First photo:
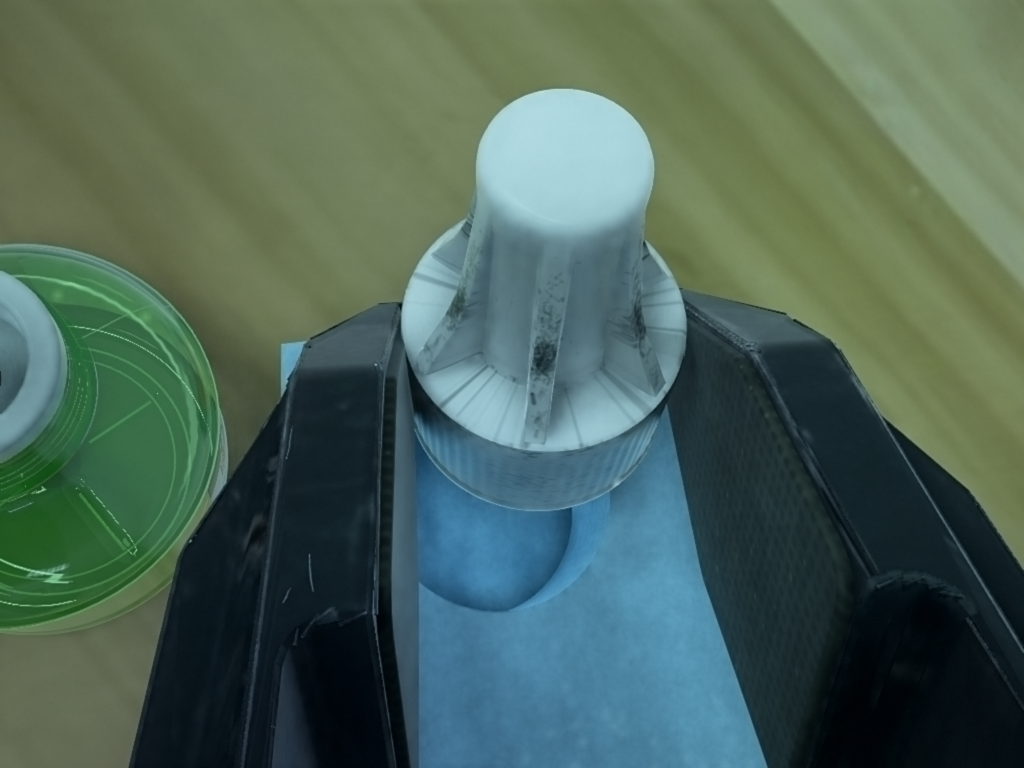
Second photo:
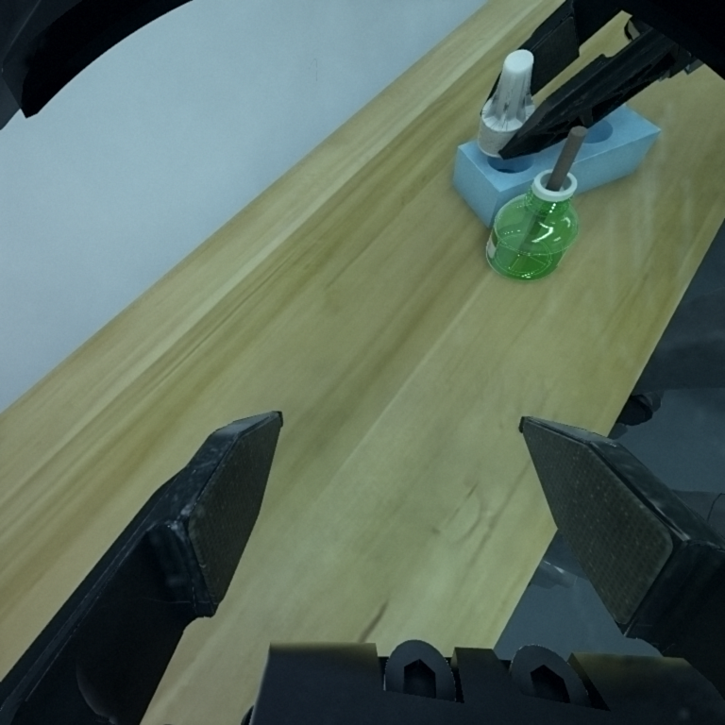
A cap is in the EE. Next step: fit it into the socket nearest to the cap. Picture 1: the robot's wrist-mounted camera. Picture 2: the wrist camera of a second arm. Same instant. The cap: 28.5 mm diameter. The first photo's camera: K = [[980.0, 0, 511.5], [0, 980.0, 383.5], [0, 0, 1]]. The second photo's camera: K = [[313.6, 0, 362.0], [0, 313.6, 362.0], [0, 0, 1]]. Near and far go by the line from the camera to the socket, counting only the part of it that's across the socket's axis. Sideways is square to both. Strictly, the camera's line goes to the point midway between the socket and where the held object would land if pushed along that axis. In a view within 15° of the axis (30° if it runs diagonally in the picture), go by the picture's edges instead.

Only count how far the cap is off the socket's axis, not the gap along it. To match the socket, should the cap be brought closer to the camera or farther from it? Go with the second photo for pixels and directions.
Farther

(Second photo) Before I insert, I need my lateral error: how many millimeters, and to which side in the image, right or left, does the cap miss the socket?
8.6 mm, left

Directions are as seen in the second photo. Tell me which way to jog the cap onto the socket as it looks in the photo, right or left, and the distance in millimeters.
Right, 8.6 millimeters

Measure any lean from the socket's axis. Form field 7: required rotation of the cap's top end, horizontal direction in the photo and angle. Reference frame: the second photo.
Right, 2°

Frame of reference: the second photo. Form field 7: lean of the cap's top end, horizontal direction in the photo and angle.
Left, 2°

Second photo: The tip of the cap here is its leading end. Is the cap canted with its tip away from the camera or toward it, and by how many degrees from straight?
Tip away from the camera, 14°

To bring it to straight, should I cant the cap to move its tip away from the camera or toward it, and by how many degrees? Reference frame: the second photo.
Tip toward the camera, 14°

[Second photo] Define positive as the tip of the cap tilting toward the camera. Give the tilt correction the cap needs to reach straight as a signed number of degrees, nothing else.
14
